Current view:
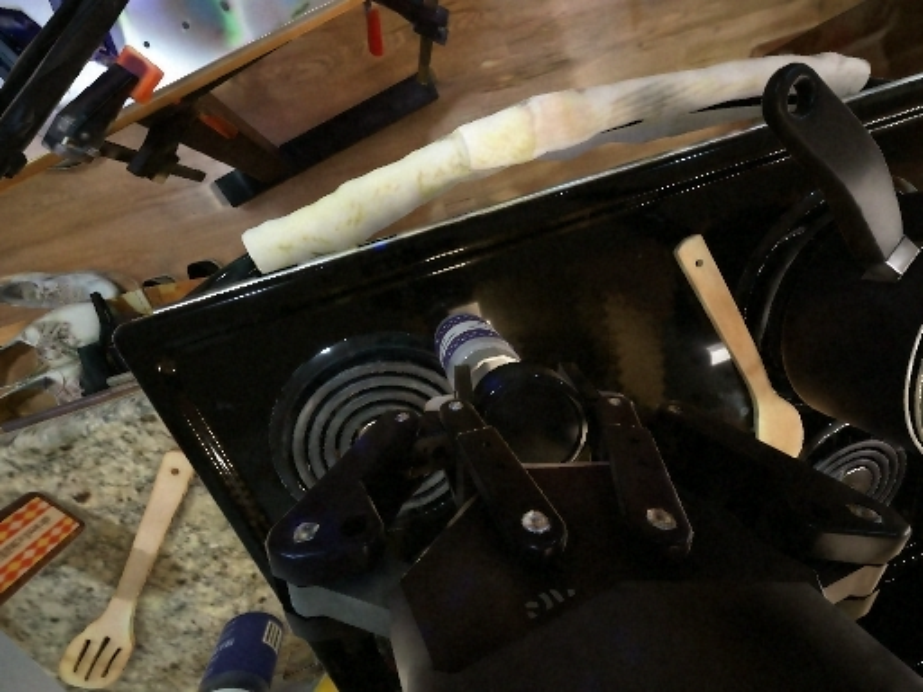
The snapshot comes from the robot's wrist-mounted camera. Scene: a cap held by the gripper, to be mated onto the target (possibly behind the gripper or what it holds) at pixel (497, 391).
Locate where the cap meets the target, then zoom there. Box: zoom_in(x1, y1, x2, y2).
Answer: zoom_in(390, 290, 580, 480)
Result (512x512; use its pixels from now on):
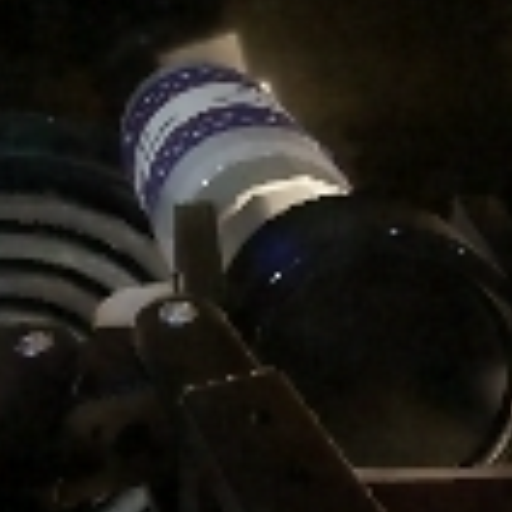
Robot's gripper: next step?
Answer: Tilt the cap's back end 8 degrees right and 4 degrees down in the image, pivoting on its leading end. Move the cap 5.6 mm down in the image. Then push it straight on.
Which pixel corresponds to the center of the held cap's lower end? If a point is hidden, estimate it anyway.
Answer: (350, 323)
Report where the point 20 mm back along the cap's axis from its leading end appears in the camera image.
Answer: (378, 379)
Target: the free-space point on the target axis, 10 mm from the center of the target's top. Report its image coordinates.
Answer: (305, 294)
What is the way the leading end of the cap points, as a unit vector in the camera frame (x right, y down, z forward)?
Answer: [-0.04, -0.21, 0.98]
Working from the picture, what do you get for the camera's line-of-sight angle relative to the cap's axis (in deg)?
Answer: 25 degrees
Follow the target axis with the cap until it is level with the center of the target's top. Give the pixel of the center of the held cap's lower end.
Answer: (292, 246)
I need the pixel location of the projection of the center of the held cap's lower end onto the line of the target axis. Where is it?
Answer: (347, 355)
